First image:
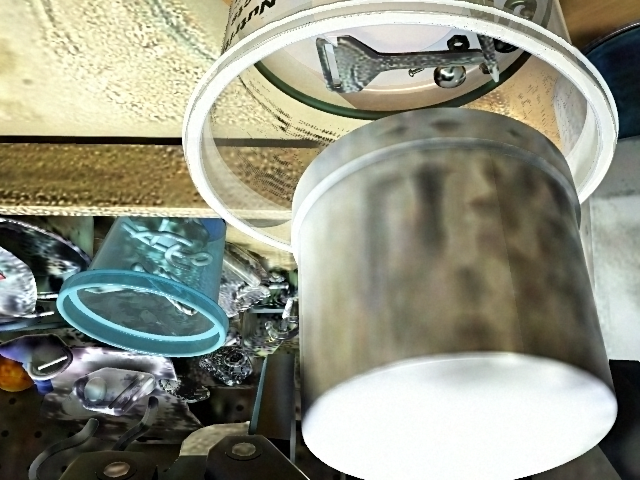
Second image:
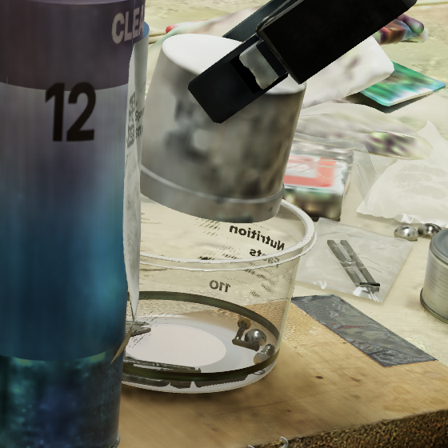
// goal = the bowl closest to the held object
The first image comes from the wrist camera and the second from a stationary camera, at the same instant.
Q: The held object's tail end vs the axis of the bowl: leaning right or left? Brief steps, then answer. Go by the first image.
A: Leading end at (430, 213)
50 mm back along its center line: (453, 392)
If it were straight, that would be at (439, 406)
The difference has a component of 12.6 px right
At about 4.67 px/mm, that's 12.6 / 4.67 = 2.7 mm
Its tail end leans asin(2.7 / 50) = 3° that way, so its leading end points left
So: Right

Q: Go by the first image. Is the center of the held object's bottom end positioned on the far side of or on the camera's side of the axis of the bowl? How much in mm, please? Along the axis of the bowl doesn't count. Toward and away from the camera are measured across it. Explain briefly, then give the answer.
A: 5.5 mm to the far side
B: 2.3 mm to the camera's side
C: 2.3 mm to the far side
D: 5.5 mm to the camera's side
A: The first image: leading end at (430, 213), bowl at (392, 170)
The second image: leading end at (201, 187), bowl at (185, 216)
Let g be the gap along the axis, d the offset away from the first image's camera, and s the offset to the right in the first image
s ≈ 9.6 mm
In the first image it looks 11.1 mm out along the axis: 0.83 g + 0.56 d - 0.02 s = 11.1
In the second image it looks 5.4 mm across the axis (right is positive): -1.0 d - 0.01 s = 5.4
Solving: g = 17.3 mm, d = -5.5 mm
So: D

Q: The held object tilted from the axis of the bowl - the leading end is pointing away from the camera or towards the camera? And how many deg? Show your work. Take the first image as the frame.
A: If it were straight, the held object would be seen about 59° from end-on
It's seen about 50° from end-on
Its tail end leans 59 - 50 = 9° towards the camera, so its leading end points away from the camera
So: Away, 9°
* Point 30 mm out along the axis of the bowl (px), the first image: (394, 267)
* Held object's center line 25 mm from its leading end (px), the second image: (215, 135)
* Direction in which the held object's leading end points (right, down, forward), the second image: [-0.29, 0.88, 0.37]
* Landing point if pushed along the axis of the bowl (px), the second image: (197, 224)
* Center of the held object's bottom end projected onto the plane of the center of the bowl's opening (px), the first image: (427, 156)
